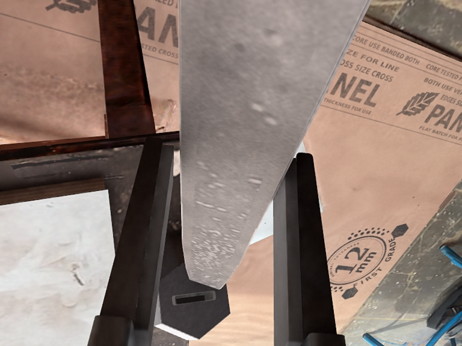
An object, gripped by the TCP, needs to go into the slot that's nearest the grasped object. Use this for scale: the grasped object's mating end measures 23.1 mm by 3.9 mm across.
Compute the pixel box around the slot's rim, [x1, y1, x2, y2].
[174, 291, 213, 304]
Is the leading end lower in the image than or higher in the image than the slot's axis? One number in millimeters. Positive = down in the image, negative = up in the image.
-6.4
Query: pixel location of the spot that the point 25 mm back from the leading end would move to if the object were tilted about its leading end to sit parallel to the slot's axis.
(213, 277)
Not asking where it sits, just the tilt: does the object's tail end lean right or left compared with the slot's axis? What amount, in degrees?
9° left
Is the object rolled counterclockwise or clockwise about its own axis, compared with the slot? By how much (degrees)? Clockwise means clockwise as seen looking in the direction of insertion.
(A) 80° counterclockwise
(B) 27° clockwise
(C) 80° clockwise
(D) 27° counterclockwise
B
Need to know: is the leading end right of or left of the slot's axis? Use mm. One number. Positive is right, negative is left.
0.8
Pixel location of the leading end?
(205, 282)
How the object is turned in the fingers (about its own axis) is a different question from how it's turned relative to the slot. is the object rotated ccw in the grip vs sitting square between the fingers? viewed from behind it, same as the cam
no
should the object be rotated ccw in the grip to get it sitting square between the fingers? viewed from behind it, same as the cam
yes
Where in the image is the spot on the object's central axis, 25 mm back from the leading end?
(206, 273)
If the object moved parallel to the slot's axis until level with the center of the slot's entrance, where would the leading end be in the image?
(195, 287)
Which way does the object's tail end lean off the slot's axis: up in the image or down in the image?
up
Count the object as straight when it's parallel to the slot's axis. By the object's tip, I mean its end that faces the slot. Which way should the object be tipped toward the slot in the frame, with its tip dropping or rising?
rising
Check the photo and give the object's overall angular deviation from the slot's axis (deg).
10
